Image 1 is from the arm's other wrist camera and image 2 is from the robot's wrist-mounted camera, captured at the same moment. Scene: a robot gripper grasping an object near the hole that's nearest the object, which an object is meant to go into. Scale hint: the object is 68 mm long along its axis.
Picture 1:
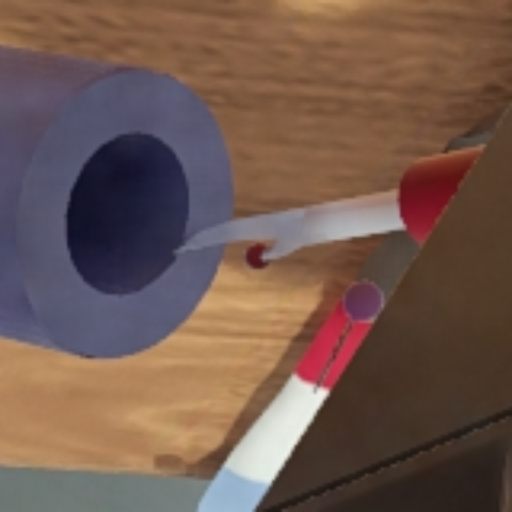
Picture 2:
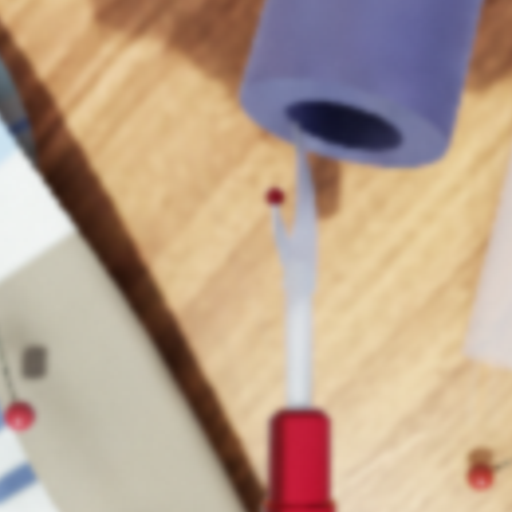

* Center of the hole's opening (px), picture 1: (129, 215)
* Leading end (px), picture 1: (171, 248)
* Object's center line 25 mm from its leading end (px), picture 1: (395, 207)
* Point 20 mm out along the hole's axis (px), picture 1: (344, 257)
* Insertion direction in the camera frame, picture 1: [-0.85, -0.14, 0.50]
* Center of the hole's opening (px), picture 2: (342, 126)
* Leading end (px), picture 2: (297, 120)
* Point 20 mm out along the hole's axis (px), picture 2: (290, 323)
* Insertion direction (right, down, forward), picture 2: [0.28, -0.95, 0.13]
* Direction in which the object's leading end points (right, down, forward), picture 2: [-0.01, -1.00, 0.01]
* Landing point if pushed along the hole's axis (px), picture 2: (299, 113)
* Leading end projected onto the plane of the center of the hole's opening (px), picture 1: (164, 247)
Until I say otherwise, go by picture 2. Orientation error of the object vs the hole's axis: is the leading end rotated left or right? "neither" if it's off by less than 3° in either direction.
Left
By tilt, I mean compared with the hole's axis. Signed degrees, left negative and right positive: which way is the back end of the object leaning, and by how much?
+16°
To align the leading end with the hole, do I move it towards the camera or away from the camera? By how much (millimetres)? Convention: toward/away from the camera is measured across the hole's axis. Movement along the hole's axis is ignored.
0 mm
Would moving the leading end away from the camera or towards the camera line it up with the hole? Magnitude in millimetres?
0 mm
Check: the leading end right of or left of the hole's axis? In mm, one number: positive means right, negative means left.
-4
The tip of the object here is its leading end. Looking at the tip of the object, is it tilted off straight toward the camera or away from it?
Toward
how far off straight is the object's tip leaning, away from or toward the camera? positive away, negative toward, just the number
-9°
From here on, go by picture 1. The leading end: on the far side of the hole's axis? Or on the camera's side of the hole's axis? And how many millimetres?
Far side, 4 mm
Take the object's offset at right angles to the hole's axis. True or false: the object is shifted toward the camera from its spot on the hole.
False
